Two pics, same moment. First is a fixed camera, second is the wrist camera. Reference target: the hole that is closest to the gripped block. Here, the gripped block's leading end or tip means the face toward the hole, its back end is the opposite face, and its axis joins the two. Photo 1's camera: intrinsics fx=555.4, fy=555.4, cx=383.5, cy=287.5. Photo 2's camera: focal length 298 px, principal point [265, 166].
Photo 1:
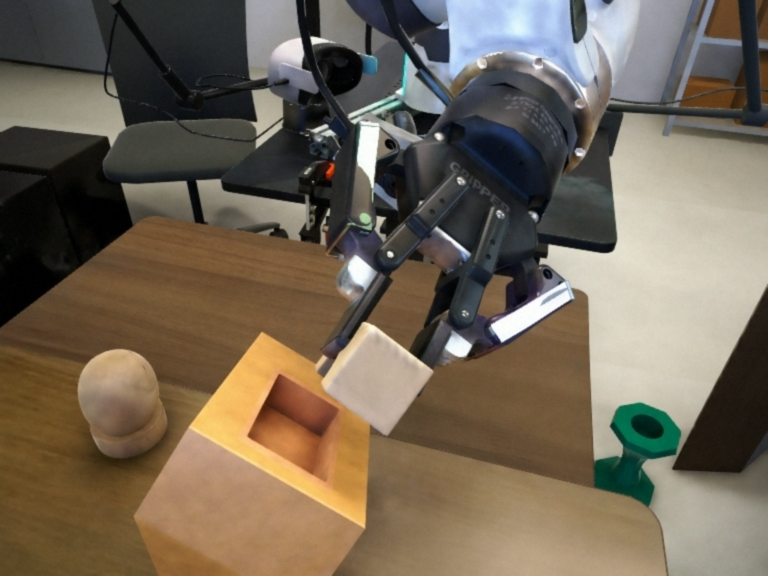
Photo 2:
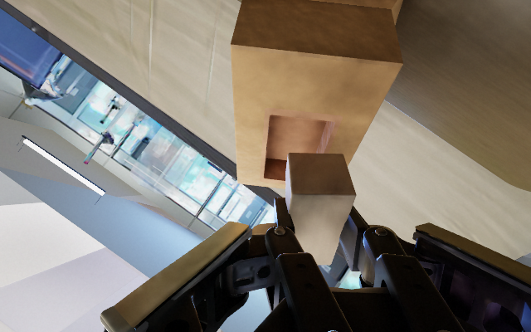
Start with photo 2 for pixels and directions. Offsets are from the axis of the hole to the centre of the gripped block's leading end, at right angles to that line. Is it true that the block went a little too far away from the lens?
Yes

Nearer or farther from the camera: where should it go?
nearer

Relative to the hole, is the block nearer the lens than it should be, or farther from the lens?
Farther

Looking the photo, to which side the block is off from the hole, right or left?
Right

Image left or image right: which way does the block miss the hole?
Image right

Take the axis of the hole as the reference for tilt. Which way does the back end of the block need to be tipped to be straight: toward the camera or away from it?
The back end needs to be tipped away from the camera.

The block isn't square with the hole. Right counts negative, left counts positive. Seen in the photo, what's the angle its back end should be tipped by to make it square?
7°

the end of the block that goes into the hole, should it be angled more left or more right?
right
